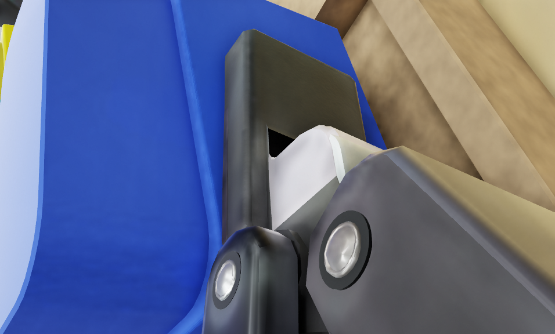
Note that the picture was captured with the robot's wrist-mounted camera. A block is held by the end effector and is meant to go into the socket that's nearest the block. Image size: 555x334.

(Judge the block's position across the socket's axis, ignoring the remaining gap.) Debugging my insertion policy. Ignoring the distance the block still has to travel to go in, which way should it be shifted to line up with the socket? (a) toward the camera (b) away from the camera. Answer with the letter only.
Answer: a
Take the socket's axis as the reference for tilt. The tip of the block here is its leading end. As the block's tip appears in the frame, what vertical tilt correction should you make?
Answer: Tip tilted up
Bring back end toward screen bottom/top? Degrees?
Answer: Toward screen bottom, 9°
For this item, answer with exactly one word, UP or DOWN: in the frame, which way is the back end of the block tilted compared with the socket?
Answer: UP
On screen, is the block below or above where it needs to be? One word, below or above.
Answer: below
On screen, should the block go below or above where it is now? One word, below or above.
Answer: above
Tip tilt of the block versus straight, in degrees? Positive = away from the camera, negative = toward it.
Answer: +3°
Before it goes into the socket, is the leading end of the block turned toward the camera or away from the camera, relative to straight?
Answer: away
